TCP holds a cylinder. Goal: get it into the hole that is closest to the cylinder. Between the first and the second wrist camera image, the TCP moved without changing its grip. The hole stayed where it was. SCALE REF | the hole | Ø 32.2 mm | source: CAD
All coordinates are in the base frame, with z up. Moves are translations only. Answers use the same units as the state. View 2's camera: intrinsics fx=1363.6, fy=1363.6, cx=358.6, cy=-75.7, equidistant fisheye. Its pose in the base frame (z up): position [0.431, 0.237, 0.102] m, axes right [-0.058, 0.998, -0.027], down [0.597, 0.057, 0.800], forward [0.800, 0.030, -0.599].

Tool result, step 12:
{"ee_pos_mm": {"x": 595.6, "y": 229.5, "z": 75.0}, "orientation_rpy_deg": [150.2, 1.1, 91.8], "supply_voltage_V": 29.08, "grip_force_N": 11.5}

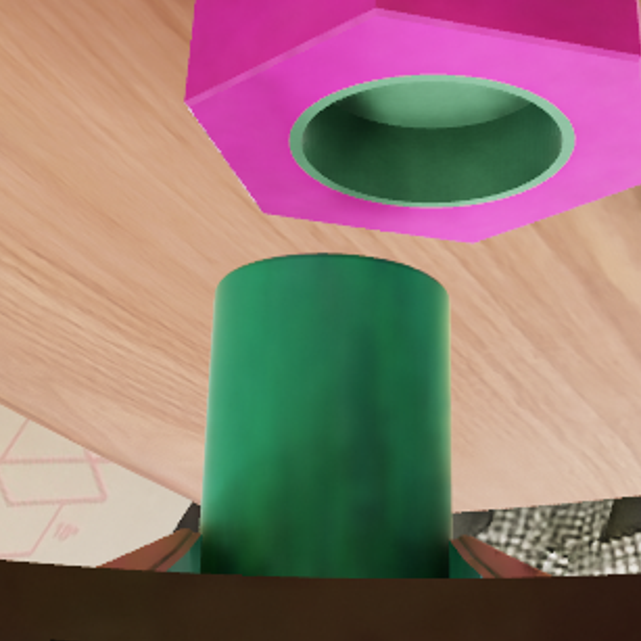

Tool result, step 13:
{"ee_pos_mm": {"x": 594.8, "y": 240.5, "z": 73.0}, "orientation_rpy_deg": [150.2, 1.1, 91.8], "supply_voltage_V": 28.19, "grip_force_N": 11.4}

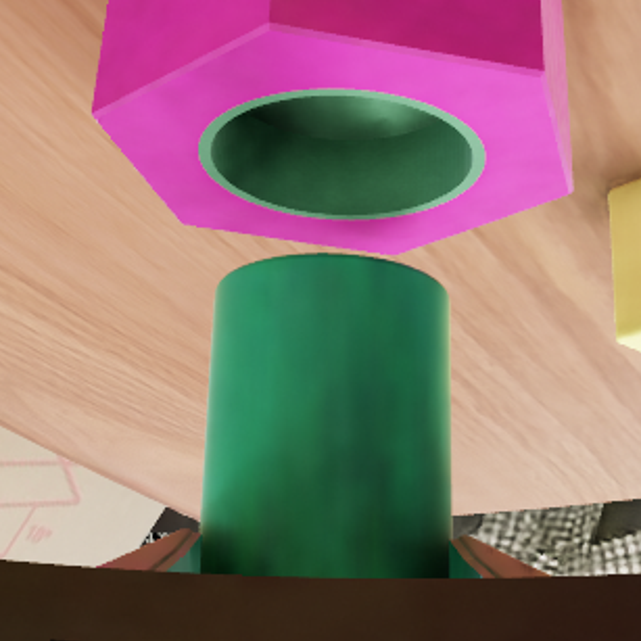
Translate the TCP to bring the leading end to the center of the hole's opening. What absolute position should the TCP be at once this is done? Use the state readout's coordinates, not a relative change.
{"x": 580.7, "y": 240.6, "z": 60.8}

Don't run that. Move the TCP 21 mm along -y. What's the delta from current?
{"x": 0.0, "y": -21.0, "z": 0.0}

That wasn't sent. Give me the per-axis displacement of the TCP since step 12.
{"x": -0.8, "y": 11.0, "z": -2.0}

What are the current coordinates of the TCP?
{"x": 594.8, "y": 240.5, "z": 73.0}

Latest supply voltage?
28.19 V
